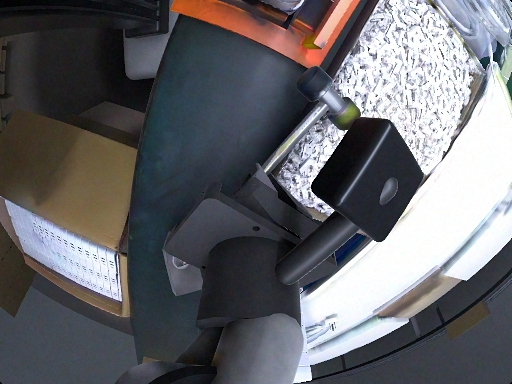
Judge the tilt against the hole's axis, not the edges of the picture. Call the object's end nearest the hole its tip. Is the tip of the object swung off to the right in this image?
No.

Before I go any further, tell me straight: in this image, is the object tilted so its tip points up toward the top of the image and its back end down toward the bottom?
No
